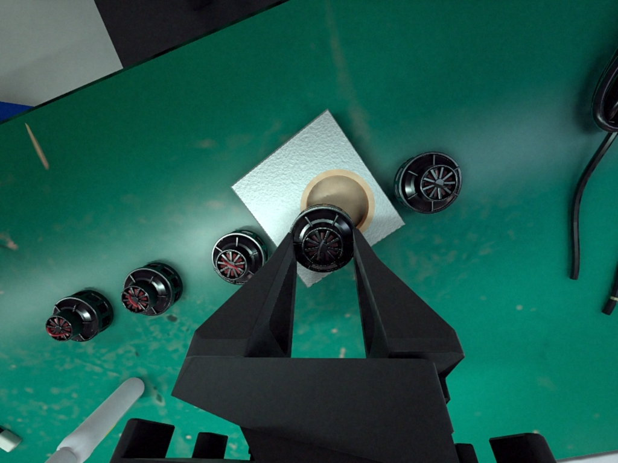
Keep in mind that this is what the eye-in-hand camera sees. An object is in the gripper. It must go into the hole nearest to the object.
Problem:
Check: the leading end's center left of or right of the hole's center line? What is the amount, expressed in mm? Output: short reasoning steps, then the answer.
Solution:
Leading end at (323, 234), hole at (337, 207)
Gap along the axis ≈ 6.1 mm
Pushed straight in, it lands at (323, 232)
Its miss has a component of 13.2 px left
Scale that way ≈ 1.58 px/mm
Offset = 13.2 / 1.58 = 8.4 mm
Answer: left, 8.4 mm
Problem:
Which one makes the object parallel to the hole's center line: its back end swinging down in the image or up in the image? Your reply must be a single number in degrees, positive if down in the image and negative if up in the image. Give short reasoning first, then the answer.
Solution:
Leading end at (323, 234)
30 mm back along its center line: (322, 250)
If it were straight, that would be at (322, 246)
The difference has a component of 3.9 px down in the image
At about 1.96 px/mm, that's 3.9 / 1.96 = 2.0 mm
Its back end leans asin(2.0 / 30) = 4° that way, so its leading end points up in the image
Answer: -4
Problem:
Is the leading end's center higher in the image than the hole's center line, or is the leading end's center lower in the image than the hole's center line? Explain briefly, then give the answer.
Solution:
Leading end at (323, 234), hole at (337, 207)
Gap along the axis ≈ 6.1 mm
Pushed straight in, it lands at (323, 232)
Its miss has a component of 25.0 px down in the image
Scale that way ≈ 1.56 px/mm
Offset = 25.0 / 1.56 = 16.0 mm
Answer: lower
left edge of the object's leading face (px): (292, 233)
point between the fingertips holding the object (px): (323, 237)
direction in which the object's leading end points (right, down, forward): [0.07, -0.25, 0.96]
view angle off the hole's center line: 6 degrees
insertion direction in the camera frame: [0.07, -0.19, 0.98]
